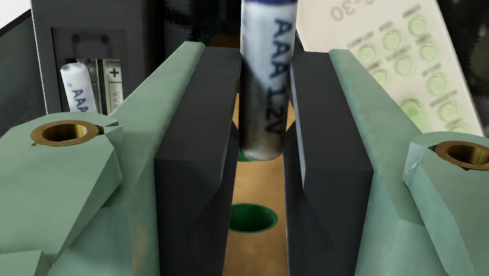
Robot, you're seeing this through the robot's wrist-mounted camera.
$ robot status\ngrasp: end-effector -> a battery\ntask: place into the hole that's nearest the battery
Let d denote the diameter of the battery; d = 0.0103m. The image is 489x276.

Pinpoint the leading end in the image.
(260, 150)
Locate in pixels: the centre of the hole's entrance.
(247, 217)
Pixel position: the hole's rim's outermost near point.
(246, 231)
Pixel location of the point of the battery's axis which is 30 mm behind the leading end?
(269, 14)
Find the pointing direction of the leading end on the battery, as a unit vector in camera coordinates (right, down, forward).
[-0.04, 0.81, 0.59]
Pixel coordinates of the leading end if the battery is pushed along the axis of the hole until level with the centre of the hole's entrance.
(257, 216)
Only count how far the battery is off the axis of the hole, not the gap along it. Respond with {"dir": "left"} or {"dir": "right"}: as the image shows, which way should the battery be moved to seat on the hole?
{"dir": "left"}
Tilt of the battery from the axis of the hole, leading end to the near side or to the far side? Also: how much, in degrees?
far side, 12°
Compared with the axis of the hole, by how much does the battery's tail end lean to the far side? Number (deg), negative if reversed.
-12
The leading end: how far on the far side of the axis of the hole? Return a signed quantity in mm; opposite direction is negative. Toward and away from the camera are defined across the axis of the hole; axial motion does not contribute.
0.5
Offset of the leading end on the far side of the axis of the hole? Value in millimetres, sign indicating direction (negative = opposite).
0.5
